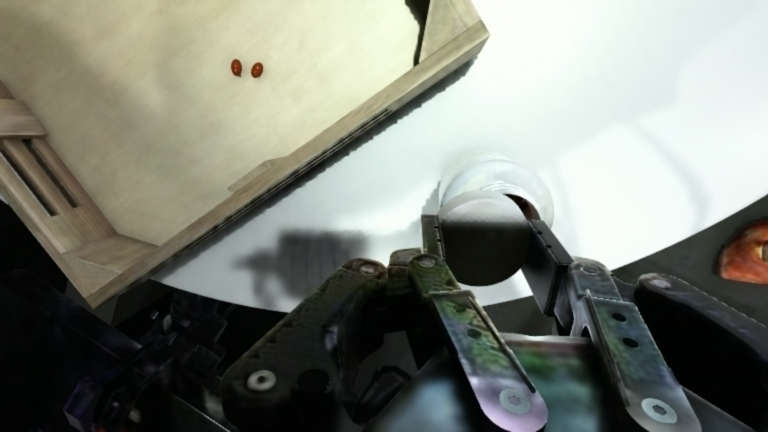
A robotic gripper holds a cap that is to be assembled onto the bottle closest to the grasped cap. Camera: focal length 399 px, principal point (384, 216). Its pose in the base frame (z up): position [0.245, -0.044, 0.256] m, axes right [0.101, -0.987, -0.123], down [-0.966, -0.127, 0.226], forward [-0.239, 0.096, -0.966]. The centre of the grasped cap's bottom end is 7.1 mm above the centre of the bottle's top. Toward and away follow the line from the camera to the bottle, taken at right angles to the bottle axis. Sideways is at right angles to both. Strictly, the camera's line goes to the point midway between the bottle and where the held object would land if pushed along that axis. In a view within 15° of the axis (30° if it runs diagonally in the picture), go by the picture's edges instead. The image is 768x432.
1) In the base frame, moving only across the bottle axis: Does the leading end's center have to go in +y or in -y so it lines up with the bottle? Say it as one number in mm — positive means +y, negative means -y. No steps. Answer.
-12
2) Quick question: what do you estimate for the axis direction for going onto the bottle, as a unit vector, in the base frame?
[0.00, 0.00, -1.00]
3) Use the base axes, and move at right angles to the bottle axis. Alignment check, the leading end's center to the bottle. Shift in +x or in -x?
+x
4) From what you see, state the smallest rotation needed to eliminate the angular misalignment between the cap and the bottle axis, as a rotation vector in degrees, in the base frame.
[-6, 10, 0]
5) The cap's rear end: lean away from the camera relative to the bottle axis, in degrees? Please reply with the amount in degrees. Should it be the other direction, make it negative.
11
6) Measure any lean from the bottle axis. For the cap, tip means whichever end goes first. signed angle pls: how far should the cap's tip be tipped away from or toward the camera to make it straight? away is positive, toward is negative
+11°
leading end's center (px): (477, 233)
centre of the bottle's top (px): (504, 228)
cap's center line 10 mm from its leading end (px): (482, 244)
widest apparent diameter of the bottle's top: 81 px
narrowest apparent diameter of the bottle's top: 75 px
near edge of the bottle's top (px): (486, 194)
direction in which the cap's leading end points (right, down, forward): [0.04, -0.40, 0.92]
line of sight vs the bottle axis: 18 degrees
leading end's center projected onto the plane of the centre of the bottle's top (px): (476, 229)
